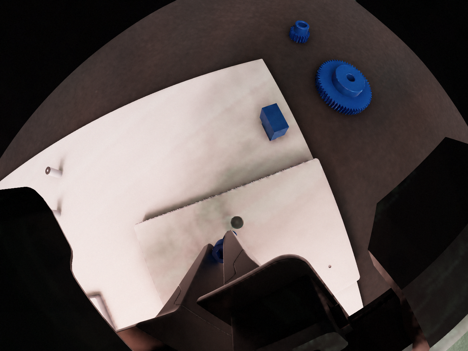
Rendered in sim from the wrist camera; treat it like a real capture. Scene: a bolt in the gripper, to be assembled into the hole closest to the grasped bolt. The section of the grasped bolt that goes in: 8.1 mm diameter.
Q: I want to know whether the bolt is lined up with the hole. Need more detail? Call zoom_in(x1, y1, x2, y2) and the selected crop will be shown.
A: zoom_in(160, 200, 260, 300)
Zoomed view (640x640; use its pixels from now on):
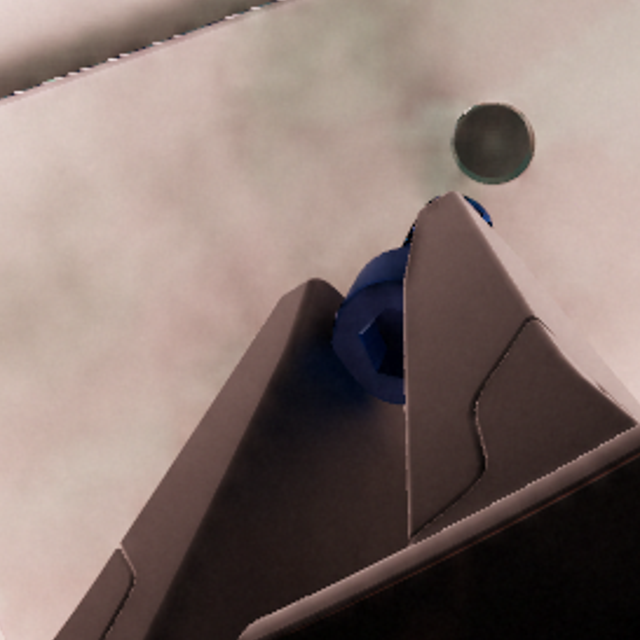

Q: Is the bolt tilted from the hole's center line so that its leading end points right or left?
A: Right

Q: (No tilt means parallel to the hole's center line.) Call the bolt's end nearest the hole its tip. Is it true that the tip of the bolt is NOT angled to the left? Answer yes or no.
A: yes

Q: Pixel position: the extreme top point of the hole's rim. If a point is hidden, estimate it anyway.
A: (493, 101)

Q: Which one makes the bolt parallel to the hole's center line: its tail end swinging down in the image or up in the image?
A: Up

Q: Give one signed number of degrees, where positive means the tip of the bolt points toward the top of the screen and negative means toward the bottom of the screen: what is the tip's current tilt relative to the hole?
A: 17

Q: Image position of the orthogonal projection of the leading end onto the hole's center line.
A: (494, 144)

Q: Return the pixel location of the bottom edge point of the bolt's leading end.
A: (456, 263)

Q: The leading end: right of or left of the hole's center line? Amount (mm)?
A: 4.1 mm left

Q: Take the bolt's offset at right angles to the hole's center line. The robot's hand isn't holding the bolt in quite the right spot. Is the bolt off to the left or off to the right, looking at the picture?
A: It's off to the left.

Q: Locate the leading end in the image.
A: (454, 227)

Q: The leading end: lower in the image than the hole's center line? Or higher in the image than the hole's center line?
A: Lower

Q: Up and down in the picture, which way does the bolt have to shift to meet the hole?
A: Up

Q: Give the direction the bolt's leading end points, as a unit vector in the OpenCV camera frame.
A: [0.15, -0.10, 0.98]

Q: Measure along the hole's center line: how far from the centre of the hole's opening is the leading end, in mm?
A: Unclear when looking along the axis: probably 0 to 13 mm. A look from the side would settle it.

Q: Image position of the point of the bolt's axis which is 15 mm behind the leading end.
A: (429, 284)

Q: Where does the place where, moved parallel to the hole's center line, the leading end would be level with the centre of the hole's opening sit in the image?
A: (455, 223)

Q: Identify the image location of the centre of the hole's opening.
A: (493, 143)

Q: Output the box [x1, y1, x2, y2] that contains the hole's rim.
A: [452, 102, 534, 183]
